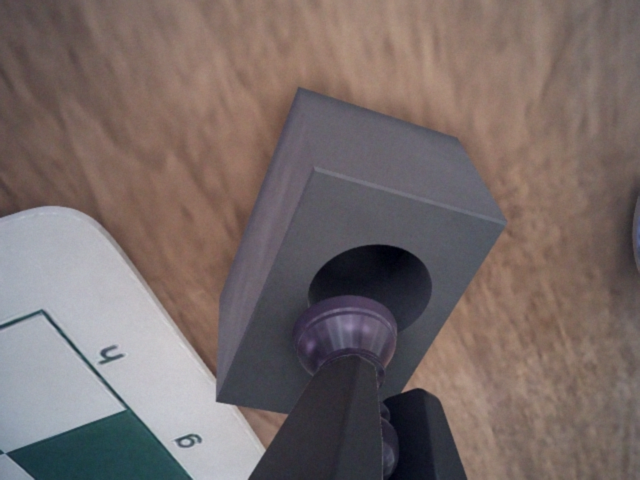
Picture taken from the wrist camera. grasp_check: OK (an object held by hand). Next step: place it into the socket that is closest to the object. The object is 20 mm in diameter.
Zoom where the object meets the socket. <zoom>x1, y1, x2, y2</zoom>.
<zoom>150, 170, 440, 460</zoom>
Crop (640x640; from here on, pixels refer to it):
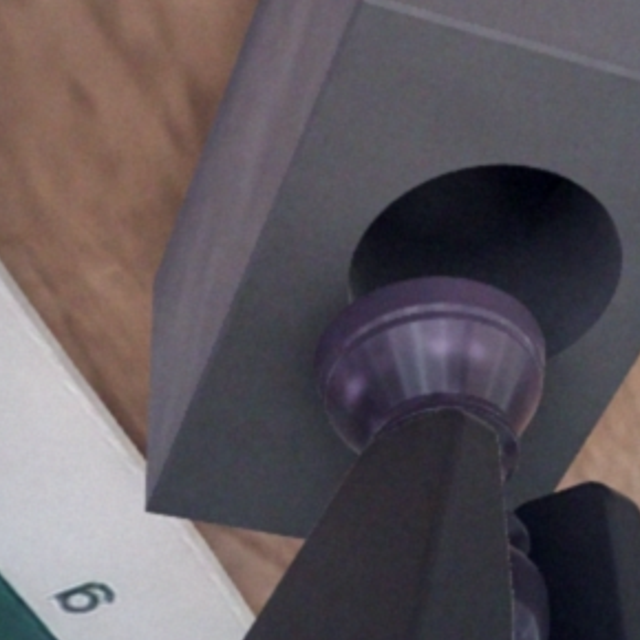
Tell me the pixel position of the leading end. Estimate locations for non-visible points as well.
(429, 360)
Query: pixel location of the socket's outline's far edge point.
(504, 374)
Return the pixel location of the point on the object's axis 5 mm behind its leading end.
(435, 403)
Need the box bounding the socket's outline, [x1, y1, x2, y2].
[347, 164, 621, 378]
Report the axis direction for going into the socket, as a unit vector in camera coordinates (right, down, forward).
[-0.10, -0.57, 0.81]
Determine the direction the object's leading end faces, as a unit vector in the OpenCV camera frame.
[-0.07, -0.61, 0.79]
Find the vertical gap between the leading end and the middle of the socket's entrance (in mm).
1
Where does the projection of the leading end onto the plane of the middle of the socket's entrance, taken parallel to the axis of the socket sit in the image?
(427, 354)
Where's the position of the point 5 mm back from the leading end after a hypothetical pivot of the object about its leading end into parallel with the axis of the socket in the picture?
(436, 401)
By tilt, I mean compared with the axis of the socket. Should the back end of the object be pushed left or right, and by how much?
Right, 2°
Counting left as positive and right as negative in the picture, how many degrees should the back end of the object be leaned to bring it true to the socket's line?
-2°
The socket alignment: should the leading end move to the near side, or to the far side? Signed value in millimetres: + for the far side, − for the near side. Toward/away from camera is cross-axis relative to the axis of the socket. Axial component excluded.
-7
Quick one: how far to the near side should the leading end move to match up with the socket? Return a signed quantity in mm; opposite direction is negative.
7
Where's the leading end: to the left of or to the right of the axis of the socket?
left
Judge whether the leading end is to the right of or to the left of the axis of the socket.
left
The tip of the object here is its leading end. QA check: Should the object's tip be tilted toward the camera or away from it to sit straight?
The tip should be tilted 2° away from the camera.
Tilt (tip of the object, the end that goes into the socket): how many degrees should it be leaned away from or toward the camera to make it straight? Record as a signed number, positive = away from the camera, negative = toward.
2°
